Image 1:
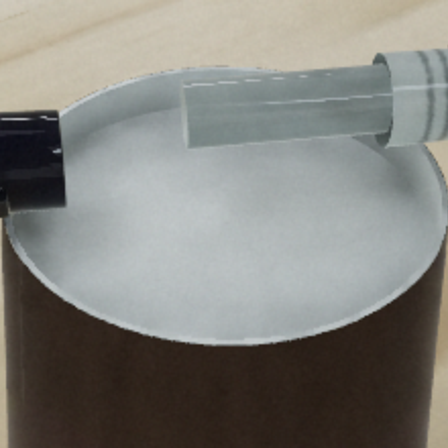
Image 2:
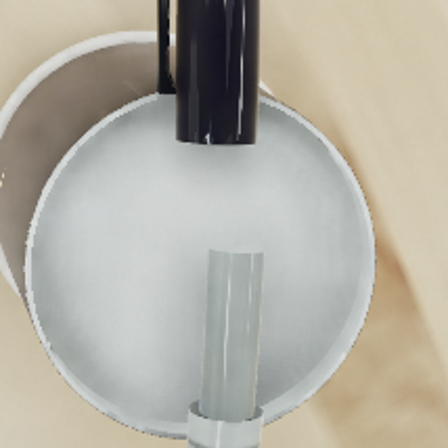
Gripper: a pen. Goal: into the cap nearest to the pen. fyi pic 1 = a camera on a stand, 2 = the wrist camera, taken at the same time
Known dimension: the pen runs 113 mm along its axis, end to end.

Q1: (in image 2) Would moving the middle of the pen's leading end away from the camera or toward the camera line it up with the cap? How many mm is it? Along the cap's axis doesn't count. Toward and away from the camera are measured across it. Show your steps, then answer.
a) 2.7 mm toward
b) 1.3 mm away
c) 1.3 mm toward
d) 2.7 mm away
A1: Image 2: leading end at (236, 248), cap at (215, 142)
Image 1: leading end at (184, 115), cap at (63, 159)
Let g be the gap along the axis, d the offset away from image 2's camera, and s the offset to the right in image 2
s ≈ 3.8 mm
In image 2 it looks 16.4 mm out along the axis: 1.0 g - 0.08 d = 16.4
In image 1 it looks -4.6 mm across the axis (down is positive): 0.67 d - 0.74 s = -4.6
Solving: g = 16.2 mm, d = -2.7 mm
Final answer: d
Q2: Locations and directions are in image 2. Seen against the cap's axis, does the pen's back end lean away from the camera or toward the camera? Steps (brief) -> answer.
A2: Leading end at (236, 248)
30 mm back along its center line: (225, 430)
If it were straight, that would be at (225, 427)
The difference has a component of 2.3 px toward the camera
At about 2.18 px/mm, that's 2.3 / 2.18 = 1.1 mm
Its back end leans asin(1.1 / 30) = 2° that way, so its leading end points away from the camera
Final answer: toward
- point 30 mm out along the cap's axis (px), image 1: (288, 144)
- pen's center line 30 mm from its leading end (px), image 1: (406, 96)
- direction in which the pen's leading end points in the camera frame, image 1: [-0.99, 0.10, -0.08]
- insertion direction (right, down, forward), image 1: [-0.99, 0.09, -0.11]
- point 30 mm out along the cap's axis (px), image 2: (208, 327)
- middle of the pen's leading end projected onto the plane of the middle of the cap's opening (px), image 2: (240, 145)
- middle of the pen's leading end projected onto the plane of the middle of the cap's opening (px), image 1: (60, 123)
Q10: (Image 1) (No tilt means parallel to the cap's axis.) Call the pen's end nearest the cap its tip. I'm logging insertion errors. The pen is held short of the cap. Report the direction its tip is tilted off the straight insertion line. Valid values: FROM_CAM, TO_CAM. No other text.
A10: FROM_CAM
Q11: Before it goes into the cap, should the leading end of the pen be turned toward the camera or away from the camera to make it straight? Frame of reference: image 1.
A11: toward
